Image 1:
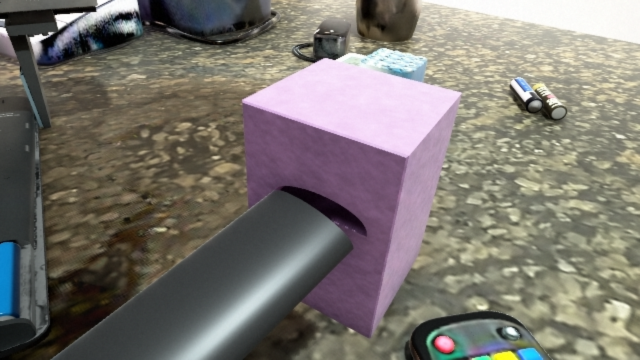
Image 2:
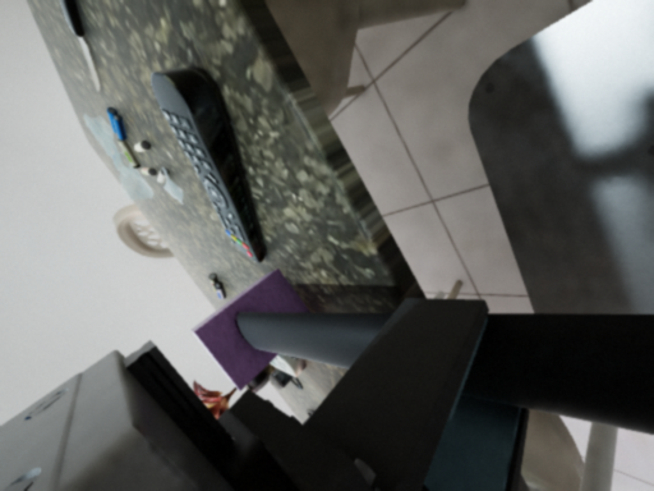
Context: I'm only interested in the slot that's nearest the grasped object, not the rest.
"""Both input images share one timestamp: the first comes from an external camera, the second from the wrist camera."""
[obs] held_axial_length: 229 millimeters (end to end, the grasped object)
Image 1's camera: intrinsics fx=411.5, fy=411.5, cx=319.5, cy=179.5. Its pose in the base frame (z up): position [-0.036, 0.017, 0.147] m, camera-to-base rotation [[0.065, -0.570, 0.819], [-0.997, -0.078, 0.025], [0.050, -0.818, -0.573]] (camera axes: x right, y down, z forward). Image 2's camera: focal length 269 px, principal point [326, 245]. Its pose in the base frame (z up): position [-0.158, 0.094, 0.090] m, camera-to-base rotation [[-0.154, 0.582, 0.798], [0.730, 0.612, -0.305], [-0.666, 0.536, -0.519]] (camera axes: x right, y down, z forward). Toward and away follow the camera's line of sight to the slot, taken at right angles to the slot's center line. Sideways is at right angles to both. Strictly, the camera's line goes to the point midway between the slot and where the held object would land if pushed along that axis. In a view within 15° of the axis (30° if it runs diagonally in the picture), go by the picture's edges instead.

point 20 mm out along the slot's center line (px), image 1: [285, 237]
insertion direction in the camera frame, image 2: [-0.47, 0.24, 0.85]
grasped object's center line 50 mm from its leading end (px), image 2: [281, 338]
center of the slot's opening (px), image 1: [317, 204]

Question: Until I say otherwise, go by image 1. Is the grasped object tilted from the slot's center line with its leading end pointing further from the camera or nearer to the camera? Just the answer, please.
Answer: nearer
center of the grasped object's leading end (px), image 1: [309, 212]
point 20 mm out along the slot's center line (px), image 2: [252, 334]
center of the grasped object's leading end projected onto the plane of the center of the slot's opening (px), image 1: [318, 203]
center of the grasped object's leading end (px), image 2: [248, 333]
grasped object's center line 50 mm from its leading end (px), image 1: [187, 314]

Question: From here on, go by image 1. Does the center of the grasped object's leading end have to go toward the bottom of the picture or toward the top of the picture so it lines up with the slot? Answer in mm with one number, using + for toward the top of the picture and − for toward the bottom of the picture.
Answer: -0.3
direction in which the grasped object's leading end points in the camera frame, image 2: [-0.68, 0.17, 0.72]
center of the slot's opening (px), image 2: [247, 333]
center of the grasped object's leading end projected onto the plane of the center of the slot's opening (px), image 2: [246, 333]
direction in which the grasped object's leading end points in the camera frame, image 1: [0.67, -0.53, 0.52]
